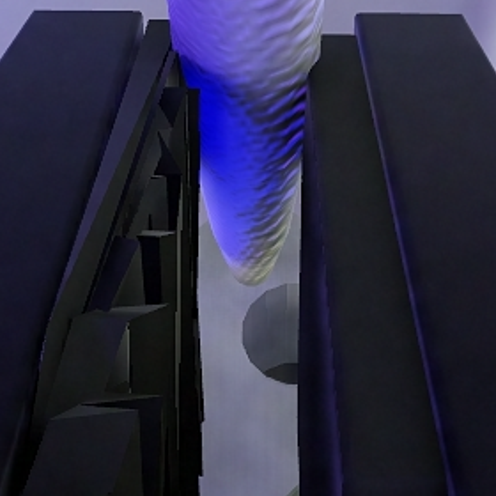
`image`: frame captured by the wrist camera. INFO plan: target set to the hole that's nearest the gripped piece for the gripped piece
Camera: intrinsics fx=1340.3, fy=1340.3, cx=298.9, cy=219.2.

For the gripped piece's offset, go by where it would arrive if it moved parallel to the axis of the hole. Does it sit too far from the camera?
Yes.
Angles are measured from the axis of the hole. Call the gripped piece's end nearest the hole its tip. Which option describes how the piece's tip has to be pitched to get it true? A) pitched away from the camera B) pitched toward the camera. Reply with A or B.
B
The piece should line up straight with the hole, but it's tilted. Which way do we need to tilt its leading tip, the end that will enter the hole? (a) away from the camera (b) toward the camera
b
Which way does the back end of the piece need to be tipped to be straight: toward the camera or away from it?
The back end needs to be tipped away from the camera.
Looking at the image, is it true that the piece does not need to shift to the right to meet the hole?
No
